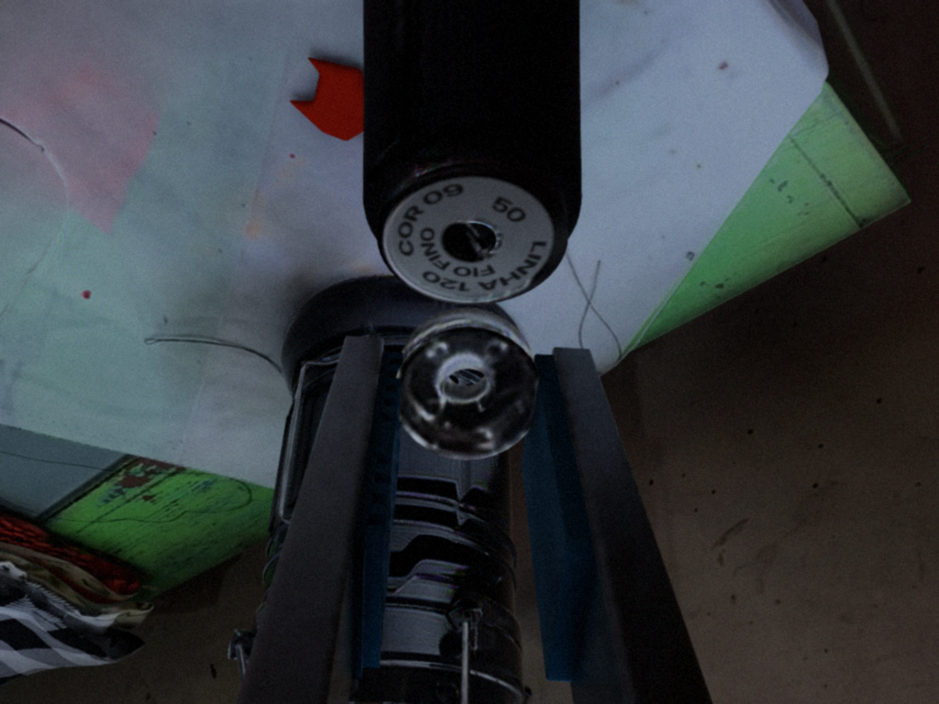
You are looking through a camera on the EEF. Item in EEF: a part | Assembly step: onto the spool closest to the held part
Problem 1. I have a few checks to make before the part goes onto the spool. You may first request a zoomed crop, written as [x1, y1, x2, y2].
[170, 80, 650, 560]
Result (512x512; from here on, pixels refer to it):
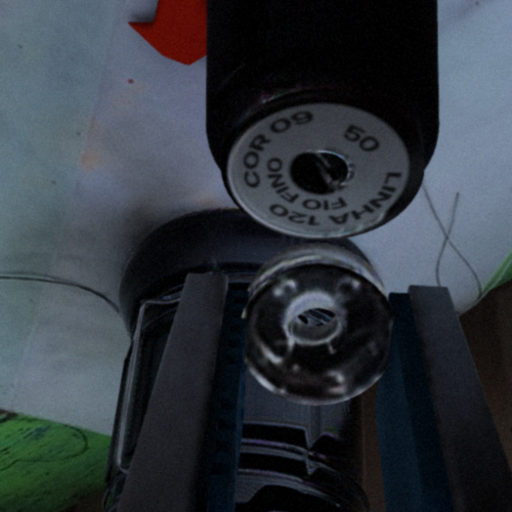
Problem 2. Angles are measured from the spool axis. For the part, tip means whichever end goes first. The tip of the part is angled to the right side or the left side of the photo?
It is angled to the left side.
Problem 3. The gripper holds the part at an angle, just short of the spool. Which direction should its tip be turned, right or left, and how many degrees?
Right, 1.8 degrees
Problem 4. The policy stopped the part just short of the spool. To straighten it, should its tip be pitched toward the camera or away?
Its tip should be pitched toward the camera.
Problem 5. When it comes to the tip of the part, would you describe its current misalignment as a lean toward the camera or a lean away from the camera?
Away
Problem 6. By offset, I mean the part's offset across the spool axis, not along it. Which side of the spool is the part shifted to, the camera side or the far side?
The far side, 8 mm.
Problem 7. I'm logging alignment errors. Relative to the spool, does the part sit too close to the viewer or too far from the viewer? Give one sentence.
It sits too far from the viewer.
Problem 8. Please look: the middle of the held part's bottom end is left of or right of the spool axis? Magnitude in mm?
1 mm left
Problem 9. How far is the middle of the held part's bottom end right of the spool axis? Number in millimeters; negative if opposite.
-1
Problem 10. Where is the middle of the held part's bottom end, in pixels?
(316, 307)
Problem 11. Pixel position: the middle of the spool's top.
(322, 171)
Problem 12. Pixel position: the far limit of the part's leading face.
(316, 369)
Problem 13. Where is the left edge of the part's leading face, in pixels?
(244, 307)
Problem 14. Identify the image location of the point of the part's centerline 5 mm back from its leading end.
(317, 322)
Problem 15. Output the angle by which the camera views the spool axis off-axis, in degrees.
43.3
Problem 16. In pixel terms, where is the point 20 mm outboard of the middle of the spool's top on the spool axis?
(322, 268)
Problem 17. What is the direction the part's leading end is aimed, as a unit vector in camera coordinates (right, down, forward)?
[-0.03, -0.42, 0.91]
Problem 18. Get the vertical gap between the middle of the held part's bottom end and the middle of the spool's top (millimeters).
21
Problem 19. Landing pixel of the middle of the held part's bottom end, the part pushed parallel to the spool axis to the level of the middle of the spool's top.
(317, 206)
